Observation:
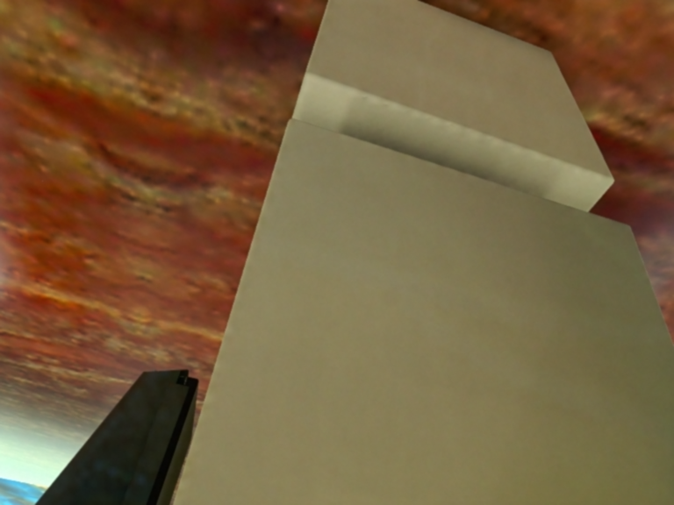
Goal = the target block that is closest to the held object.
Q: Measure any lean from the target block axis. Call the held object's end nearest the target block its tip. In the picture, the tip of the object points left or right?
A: right

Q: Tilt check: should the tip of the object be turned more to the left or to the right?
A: left

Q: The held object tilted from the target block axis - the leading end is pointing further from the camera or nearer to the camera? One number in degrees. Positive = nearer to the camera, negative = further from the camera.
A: 4

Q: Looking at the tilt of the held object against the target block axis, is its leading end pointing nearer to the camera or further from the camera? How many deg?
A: 4 degrees nearer

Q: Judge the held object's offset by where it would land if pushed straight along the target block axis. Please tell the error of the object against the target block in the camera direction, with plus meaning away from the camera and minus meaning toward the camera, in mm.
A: +1.3 mm

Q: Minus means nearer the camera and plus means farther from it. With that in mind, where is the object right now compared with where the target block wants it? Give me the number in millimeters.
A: +1.3 mm

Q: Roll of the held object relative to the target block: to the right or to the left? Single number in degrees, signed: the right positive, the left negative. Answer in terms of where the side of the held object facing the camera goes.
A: -1

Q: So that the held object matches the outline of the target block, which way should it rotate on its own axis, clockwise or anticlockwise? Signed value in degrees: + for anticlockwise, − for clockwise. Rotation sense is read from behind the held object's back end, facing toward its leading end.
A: -1

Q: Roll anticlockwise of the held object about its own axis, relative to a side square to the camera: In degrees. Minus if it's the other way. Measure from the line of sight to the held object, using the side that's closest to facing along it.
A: -20

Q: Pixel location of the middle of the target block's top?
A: (401, 247)

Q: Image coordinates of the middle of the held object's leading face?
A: (401, 279)

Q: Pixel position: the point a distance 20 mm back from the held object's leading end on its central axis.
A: (397, 365)

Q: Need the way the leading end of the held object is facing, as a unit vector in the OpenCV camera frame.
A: [0.12, -0.74, 0.66]

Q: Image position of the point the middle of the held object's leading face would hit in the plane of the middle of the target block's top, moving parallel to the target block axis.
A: (401, 251)

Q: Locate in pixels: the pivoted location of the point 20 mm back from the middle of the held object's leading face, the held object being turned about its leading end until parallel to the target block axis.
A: (401, 360)
